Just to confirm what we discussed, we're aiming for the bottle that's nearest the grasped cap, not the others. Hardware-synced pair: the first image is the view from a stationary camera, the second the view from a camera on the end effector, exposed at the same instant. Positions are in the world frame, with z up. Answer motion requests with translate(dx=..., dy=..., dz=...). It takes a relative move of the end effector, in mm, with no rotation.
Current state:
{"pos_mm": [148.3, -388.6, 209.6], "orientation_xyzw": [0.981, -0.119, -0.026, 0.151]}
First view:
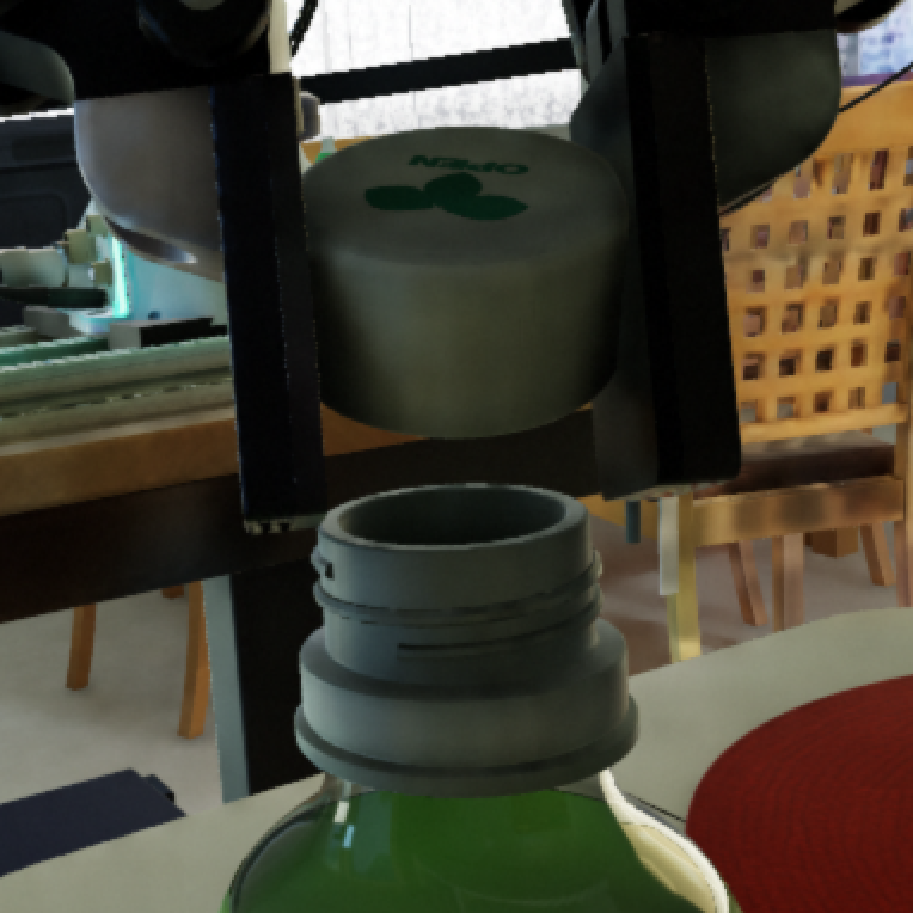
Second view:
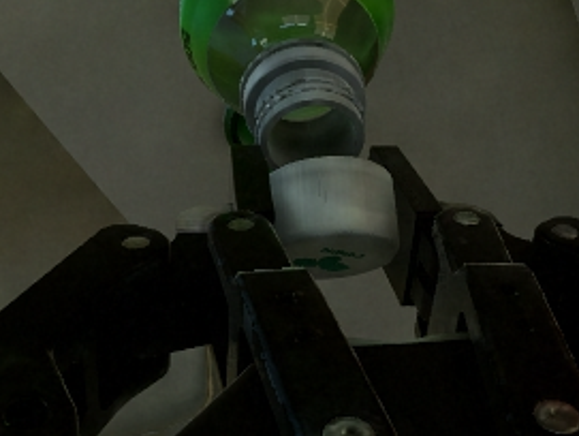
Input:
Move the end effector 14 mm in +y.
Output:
translate(dx=0.0, dy=14.0, dz=0.0)
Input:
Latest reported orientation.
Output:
[0.981, -0.119, -0.026, 0.151]
